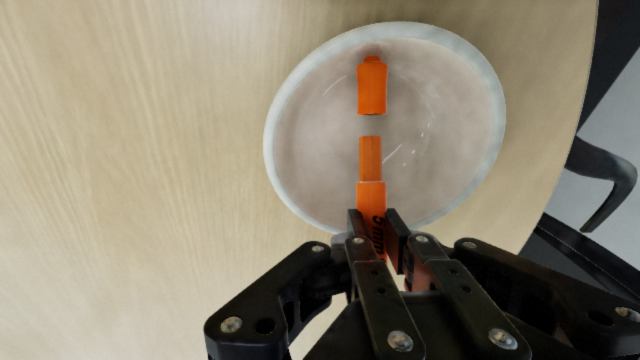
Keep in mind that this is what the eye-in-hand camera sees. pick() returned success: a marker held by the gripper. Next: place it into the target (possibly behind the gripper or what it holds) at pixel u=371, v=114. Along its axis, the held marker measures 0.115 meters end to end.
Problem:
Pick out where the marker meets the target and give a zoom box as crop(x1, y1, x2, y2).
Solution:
crop(310, 100, 450, 240)
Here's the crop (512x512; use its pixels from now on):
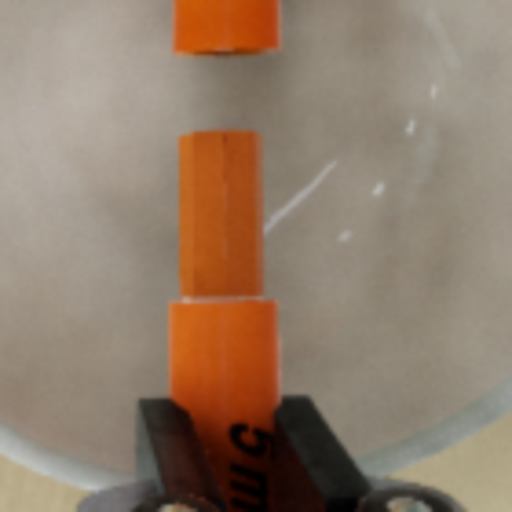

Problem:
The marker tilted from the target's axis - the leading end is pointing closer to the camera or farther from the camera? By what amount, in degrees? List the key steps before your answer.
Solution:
If it were straight, the marker would be seen about 90° from end-on
It's seen about 82° from end-on
Its tail end leans 90 - 82 = 8° closer to the camera, so its leading end points farther from the camera
Final answer: farther, 8°

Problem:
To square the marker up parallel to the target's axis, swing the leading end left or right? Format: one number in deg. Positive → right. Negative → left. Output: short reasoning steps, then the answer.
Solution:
Leading end at (220, 135)
50 mm back along its center line: (224, 441)
If it were straight, that would be at (220, 432)
The difference has a component of 4.5 px right
At about 6.09 px/mm, that's 4.5 / 6.09 = 0.7 mm
Its tail end leans asin(0.7 / 50) = 1° that way, so its leading end points left
Final answer: 1

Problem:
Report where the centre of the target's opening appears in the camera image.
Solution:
(226, 52)

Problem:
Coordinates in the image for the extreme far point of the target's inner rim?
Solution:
(225, 55)

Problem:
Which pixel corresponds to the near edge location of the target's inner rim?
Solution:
(226, 49)

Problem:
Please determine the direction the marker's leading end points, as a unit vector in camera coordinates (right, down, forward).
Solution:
[-0.02, -1.00, -0.01]

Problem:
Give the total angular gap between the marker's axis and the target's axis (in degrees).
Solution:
8°
